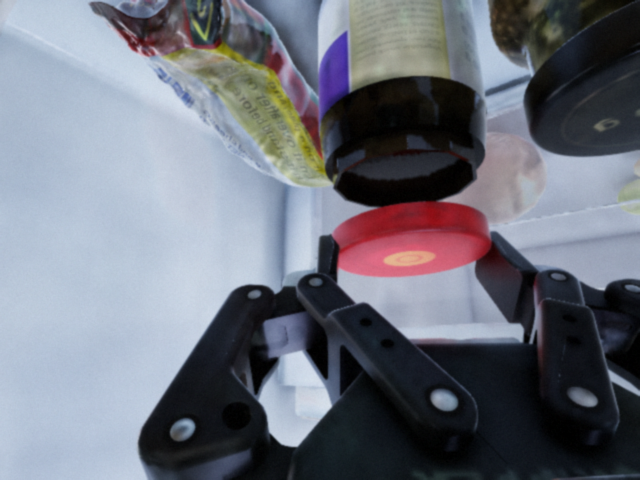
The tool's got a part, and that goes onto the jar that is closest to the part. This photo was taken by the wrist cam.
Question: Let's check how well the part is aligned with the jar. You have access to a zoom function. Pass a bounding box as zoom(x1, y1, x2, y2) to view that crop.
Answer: zoom(250, 90, 530, 370)
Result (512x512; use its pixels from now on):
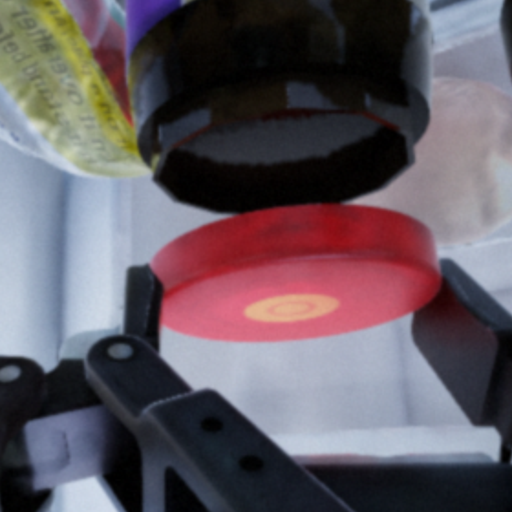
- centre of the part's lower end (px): (285, 263)
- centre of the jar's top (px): (280, 171)
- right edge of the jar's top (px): (417, 158)
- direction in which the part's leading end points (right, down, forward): [-0.03, -0.94, 0.34]
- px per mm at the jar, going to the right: 4.6
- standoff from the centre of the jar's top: 18.2 mm
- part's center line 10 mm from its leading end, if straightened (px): (288, 305)
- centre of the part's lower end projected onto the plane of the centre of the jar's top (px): (280, 190)

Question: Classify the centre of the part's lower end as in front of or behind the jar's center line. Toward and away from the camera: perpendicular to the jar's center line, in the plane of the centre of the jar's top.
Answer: behind

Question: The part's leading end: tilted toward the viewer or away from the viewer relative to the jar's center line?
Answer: away

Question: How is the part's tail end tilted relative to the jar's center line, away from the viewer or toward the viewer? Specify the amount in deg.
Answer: toward, 4 degrees
